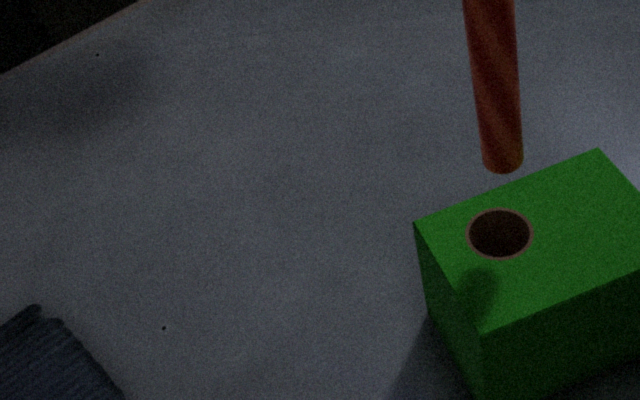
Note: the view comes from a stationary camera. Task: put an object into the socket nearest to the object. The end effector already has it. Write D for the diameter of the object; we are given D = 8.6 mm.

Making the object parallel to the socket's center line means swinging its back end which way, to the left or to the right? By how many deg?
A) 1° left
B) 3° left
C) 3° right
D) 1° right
C
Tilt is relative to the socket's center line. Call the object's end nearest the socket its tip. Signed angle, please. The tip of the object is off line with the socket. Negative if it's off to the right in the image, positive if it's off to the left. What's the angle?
-3°
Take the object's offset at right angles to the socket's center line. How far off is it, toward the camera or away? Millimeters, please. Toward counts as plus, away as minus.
-3.3 mm
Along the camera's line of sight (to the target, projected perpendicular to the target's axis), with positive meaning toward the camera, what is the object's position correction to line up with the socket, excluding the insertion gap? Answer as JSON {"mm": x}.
{"mm": 3.3}
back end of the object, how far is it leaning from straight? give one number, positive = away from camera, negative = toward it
-5°
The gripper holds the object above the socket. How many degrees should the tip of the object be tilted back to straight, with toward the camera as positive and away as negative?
+5°
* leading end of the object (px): [503, 159]
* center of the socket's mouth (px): [499, 233]
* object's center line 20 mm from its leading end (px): [496, 95]
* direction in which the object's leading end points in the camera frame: [0.25, 0.57, 0.78]
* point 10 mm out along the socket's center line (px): [498, 205]
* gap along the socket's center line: 21.5 mm
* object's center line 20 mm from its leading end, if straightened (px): [501, 88]
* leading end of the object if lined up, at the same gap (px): [497, 171]
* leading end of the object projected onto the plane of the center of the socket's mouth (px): [504, 222]
